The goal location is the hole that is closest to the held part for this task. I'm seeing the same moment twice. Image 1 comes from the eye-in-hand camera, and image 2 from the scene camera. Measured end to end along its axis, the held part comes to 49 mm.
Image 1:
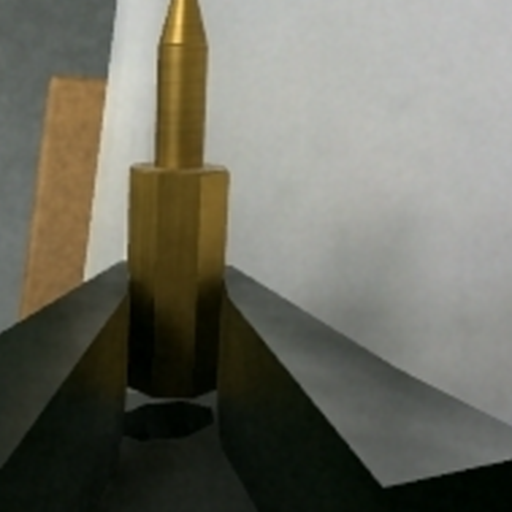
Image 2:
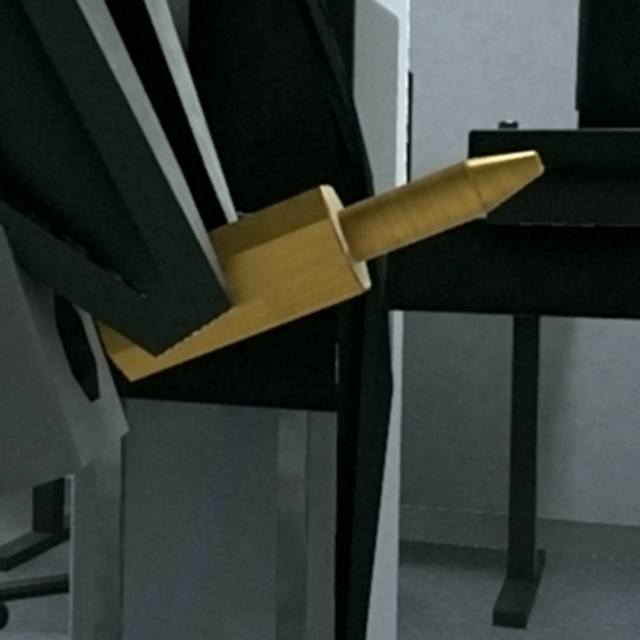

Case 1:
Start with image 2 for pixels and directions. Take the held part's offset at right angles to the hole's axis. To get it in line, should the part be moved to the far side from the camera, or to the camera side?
To the far side from the camera, 2 mm.
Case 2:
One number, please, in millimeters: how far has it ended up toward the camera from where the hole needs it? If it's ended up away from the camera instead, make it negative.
+2 mm
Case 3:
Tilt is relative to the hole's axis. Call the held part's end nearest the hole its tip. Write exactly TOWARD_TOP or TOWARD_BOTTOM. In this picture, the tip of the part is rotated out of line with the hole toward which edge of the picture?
TOWARD_BOTTOM
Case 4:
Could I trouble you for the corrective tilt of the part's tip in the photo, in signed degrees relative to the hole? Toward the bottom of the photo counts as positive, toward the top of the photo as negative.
-2.7°
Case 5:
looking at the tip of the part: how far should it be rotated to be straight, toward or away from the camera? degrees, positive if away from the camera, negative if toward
-7.7°
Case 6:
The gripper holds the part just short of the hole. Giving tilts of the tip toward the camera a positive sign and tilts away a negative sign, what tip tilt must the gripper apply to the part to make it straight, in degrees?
+7.7°
